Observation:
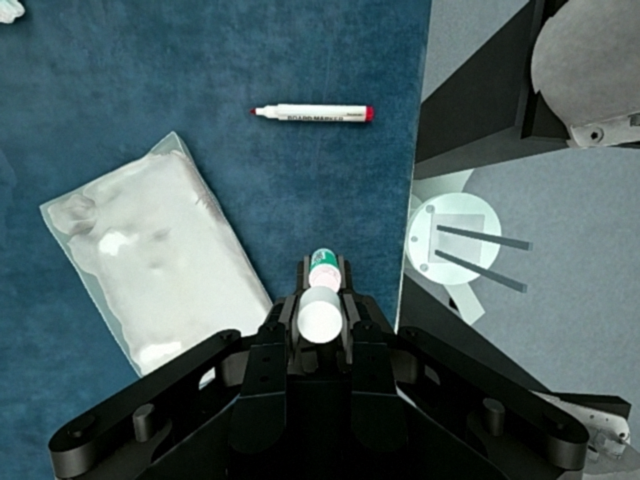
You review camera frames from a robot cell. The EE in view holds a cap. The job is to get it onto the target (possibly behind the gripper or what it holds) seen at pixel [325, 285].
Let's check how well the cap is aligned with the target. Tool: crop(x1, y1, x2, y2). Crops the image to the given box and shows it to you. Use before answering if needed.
crop(280, 240, 380, 340)
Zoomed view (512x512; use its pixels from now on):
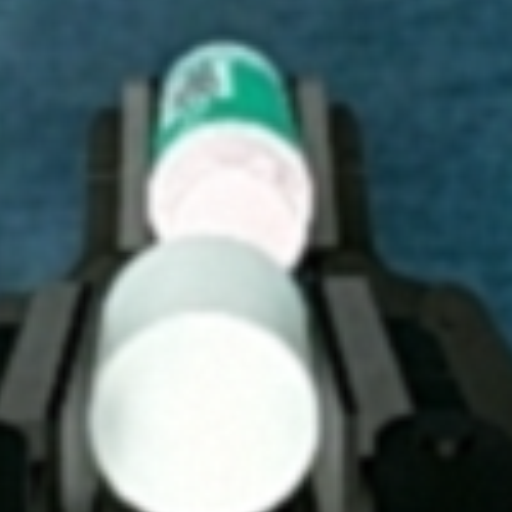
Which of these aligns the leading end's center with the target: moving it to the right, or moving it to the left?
right
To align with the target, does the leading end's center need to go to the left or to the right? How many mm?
right, 4.8 mm
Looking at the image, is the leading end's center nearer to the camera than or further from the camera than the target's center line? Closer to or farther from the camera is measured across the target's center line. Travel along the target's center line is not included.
further
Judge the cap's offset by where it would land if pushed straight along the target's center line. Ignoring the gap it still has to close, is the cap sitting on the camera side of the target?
No
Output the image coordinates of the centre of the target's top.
(233, 234)
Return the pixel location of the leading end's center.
(204, 330)
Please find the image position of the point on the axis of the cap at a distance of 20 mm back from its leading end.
(204, 406)
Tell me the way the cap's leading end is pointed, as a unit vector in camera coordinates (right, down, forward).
[0.00, -0.17, 0.98]
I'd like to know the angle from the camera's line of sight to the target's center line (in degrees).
18.7°
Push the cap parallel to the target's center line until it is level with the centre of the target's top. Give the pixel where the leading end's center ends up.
(202, 264)
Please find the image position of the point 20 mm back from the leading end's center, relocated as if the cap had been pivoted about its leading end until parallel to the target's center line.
(206, 401)
